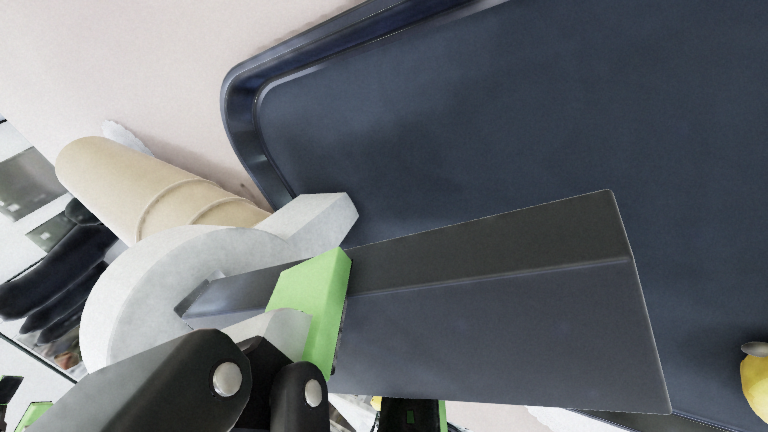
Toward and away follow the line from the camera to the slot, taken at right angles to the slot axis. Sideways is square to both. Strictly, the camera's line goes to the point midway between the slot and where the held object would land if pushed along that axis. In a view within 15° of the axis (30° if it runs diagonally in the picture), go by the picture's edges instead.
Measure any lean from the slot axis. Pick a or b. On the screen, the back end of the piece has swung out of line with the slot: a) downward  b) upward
b
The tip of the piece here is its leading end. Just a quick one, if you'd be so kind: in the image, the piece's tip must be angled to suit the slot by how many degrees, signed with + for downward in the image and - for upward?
-15°
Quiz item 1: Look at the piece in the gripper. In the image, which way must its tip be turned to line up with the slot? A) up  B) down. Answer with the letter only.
A
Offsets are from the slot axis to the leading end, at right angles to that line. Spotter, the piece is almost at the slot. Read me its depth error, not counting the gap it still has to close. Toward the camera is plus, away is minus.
+2.6 mm
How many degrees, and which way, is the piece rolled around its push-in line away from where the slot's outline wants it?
3° counterclockwise.
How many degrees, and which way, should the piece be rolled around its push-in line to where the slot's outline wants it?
3° clockwise.
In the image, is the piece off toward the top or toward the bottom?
Bottom
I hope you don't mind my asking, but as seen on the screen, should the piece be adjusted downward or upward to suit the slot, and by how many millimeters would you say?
Upward, 1.0 mm
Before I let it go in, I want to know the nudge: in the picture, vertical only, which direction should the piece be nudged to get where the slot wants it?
Up
